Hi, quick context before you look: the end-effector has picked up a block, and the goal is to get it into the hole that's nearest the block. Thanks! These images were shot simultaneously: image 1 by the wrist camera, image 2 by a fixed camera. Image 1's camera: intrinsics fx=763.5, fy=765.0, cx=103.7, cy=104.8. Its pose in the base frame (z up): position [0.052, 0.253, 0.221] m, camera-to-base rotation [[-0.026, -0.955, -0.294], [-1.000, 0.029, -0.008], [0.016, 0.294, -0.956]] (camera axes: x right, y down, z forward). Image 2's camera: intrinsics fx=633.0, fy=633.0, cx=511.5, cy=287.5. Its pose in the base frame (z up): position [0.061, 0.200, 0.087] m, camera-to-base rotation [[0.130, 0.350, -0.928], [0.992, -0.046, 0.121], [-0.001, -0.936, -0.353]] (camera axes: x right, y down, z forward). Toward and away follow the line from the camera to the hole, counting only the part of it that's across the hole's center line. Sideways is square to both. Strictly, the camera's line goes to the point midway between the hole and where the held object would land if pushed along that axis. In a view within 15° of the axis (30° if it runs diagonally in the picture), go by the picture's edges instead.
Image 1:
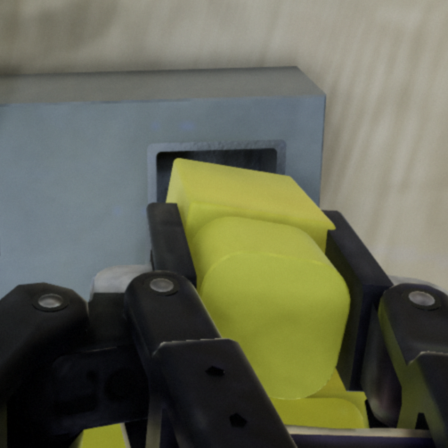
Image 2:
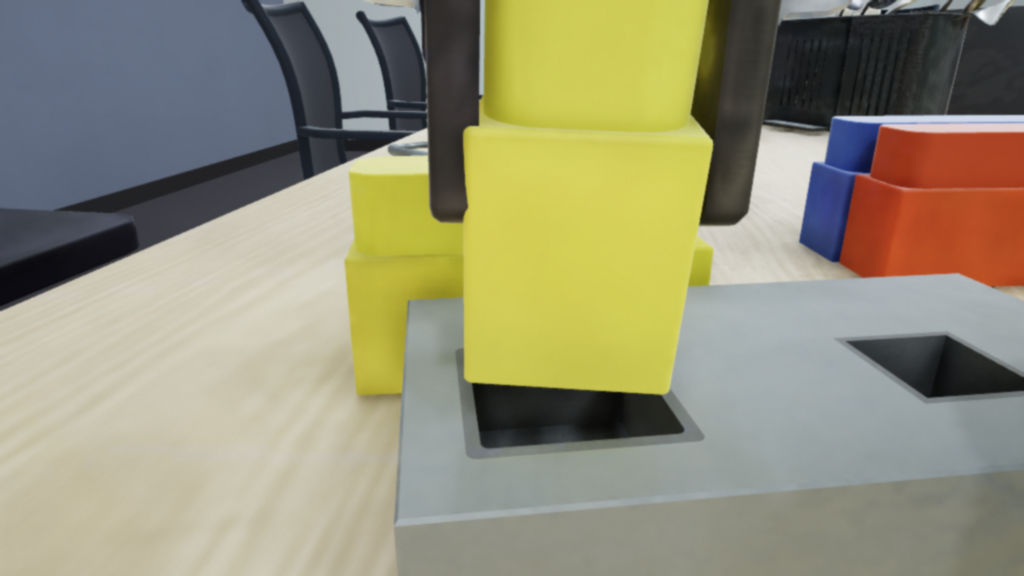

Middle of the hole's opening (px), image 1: (215, 205)
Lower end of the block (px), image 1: (222, 224)
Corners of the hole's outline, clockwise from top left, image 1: (156, 151), (277, 148), (272, 257), (156, 261)
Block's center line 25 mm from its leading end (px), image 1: (238, 259)
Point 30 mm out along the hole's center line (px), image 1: (235, 259)
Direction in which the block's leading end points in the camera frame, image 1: [0.00, -0.17, 0.99]
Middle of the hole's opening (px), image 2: (564, 388)
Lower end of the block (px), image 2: (565, 334)
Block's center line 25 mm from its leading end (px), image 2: (576, 196)
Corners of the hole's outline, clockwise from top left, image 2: (467, 353), (625, 343), (687, 433), (481, 449)
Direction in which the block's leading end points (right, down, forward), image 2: [-0.03, 0.88, 0.47]
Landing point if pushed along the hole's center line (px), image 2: (563, 386)
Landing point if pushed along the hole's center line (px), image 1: (216, 207)

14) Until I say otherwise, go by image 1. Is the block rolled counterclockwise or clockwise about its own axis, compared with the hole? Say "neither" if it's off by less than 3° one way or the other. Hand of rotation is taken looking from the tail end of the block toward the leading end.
Clockwise

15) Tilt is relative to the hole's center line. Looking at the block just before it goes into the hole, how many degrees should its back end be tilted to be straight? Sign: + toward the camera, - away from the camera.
-7.3°

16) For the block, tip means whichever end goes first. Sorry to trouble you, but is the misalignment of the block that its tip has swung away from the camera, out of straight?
Yes

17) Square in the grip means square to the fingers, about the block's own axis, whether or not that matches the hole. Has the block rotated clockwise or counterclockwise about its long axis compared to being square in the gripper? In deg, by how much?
Clockwise, 7.1°
